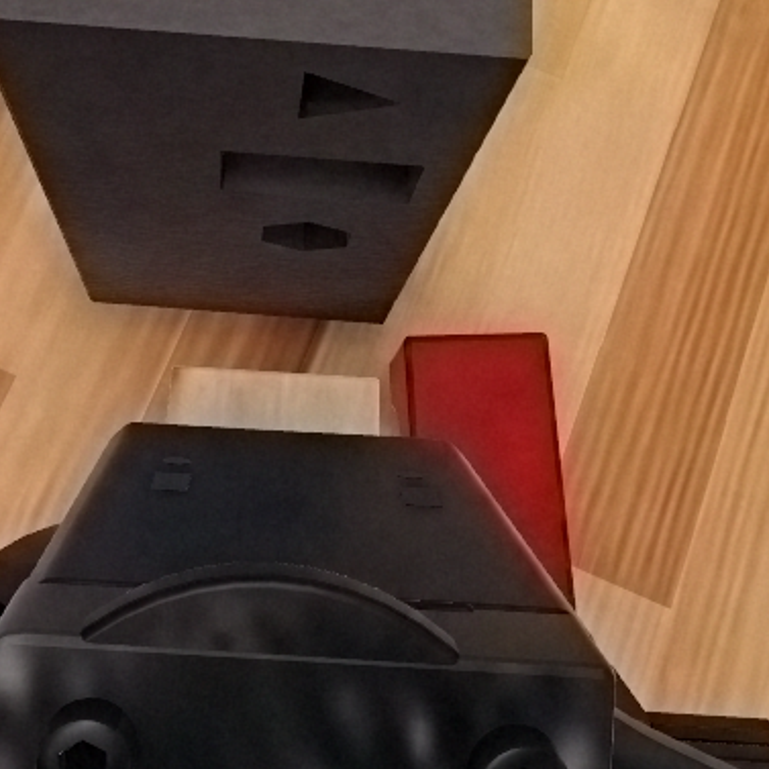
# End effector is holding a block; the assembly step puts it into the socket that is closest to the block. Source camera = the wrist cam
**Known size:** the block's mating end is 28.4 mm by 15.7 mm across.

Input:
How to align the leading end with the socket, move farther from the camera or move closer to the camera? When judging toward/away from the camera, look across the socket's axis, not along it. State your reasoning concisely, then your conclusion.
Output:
Leading end at (273, 392), socket at (318, 178)
Gap along the axis ≈ 35.4 mm
Pushed straight in, it lands at (289, 157)
Its miss has a component of 18.9 px closer to the camera
Scale that way ≈ 2.22 px/mm
Offset = 18.9 / 2.22 = 8.5 mm
Answer: farther
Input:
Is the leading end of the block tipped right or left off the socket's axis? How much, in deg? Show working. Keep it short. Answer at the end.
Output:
Leading end at (273, 392)
10 mm back along its center line: (269, 458)
If it were straight, that would be at (268, 464)
The difference has a component of 1.0 px right
At about 7.28 px/mm, that's 1.0 / 7.28 = 0.1 mm
Its back end leans asin(0.1 / 10) = 1° that way, so its leading end points left
Answer: left, 1 deg
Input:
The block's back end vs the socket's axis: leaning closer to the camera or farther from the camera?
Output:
closer
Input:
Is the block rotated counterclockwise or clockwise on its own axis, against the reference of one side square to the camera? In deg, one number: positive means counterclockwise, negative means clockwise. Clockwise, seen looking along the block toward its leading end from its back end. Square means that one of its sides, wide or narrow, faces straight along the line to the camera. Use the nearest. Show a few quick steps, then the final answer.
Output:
Across its leading end, its midline runs from (173, 385) to (372, 398)
Square to the camera, that would run from (173, 386) to (373, 398)
So it's rolled about 1° clockwise
Answer: -1
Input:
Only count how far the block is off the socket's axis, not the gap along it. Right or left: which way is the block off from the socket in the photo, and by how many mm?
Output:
Left, 4.7 mm
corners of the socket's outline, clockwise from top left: (219, 150), (425, 166), (408, 204), (220, 190)
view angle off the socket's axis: 70 deg
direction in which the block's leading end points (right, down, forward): [0.06, -0.80, 0.60]
